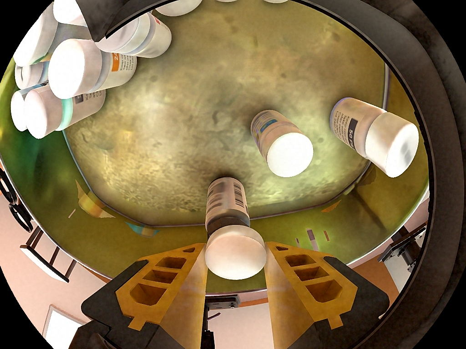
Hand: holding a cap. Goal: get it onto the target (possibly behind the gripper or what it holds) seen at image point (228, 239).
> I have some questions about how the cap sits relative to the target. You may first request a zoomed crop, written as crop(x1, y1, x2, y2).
crop(180, 190, 280, 290)
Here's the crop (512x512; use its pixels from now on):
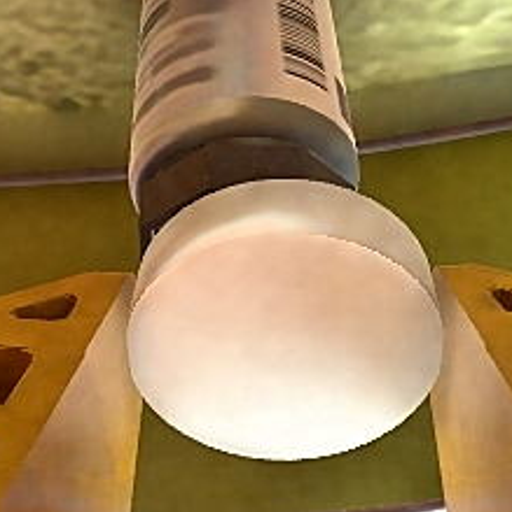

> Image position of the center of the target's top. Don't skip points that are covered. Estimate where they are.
(248, 255)

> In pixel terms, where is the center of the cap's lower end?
(284, 299)

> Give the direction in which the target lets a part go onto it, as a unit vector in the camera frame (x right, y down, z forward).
[-0.06, -0.54, 0.84]

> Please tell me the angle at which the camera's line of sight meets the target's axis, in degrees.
55 degrees

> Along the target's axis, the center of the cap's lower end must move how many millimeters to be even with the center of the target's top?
7.9 mm

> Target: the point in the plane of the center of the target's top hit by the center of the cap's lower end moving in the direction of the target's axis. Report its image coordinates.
(279, 244)

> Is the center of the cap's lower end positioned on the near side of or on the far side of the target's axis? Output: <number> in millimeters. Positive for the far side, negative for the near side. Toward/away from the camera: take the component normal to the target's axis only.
-1.9

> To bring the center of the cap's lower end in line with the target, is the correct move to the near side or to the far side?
far side

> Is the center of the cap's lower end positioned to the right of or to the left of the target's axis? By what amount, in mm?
right, 3.8 mm

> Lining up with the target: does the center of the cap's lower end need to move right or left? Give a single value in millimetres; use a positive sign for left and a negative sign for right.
3.8

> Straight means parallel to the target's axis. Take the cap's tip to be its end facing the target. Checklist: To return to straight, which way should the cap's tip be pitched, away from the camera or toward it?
The tip should be pitched 19° toward the camera.

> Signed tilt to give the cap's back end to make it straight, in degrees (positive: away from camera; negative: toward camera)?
+19°

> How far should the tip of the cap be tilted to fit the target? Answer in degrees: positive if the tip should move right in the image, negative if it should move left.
-3°

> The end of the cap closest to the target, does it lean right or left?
It leans right.
